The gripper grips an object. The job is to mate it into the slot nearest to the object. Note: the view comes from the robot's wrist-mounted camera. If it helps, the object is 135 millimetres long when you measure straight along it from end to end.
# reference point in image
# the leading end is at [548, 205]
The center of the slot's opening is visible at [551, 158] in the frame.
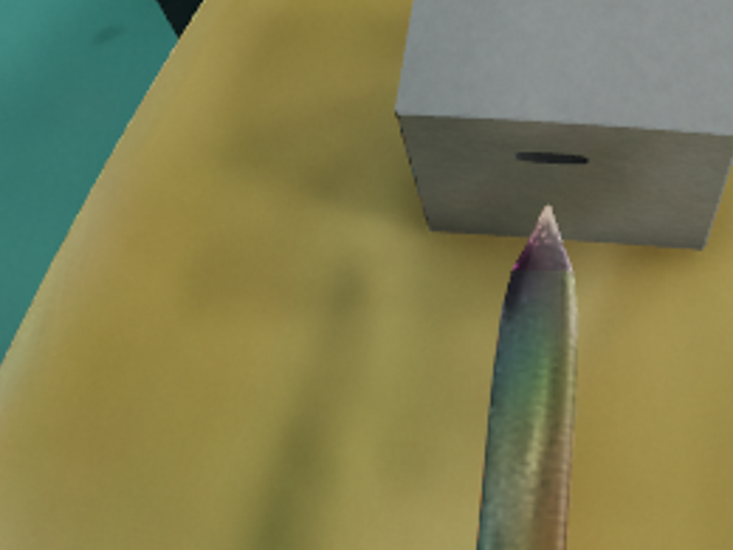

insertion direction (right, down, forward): [0.08, -0.96, 0.27]
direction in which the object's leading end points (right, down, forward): [0.07, -0.91, 0.41]
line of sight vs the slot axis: 63°
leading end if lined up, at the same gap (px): [546, 216]
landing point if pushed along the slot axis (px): [553, 146]
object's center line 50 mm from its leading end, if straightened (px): [526, 458]
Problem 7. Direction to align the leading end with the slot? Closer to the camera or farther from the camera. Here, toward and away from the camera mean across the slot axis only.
farther
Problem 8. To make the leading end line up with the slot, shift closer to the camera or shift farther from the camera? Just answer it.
farther
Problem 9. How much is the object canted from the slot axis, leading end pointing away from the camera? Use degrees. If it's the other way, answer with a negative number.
+9
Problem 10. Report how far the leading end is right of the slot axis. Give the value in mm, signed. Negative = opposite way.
+0.1
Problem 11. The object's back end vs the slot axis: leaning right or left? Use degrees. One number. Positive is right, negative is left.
0
